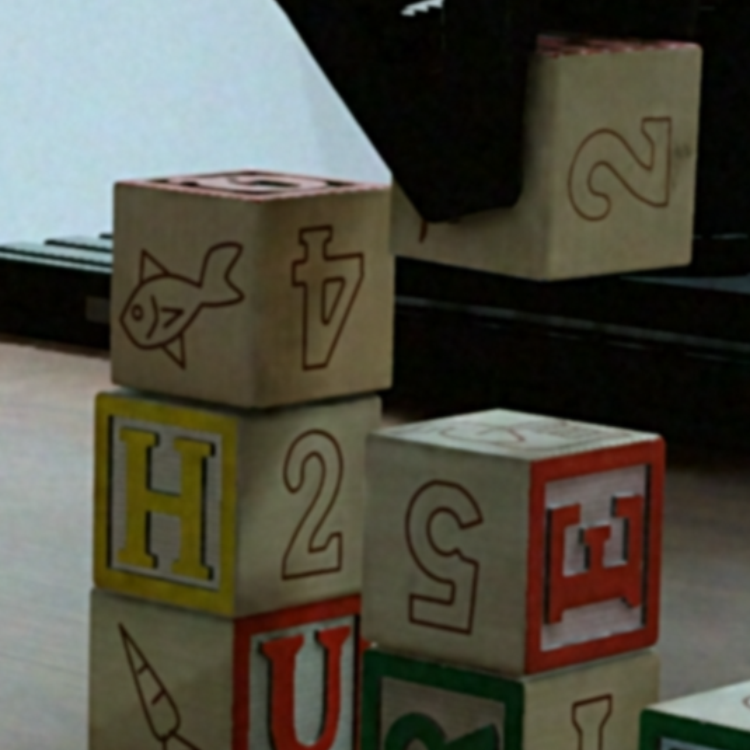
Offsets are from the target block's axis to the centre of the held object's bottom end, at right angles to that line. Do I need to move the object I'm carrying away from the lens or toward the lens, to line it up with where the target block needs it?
I need to move it away from the lens.
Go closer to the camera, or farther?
Farther.
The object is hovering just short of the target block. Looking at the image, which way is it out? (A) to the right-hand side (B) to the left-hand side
A
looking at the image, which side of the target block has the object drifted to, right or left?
right
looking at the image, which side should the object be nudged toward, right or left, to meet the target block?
left
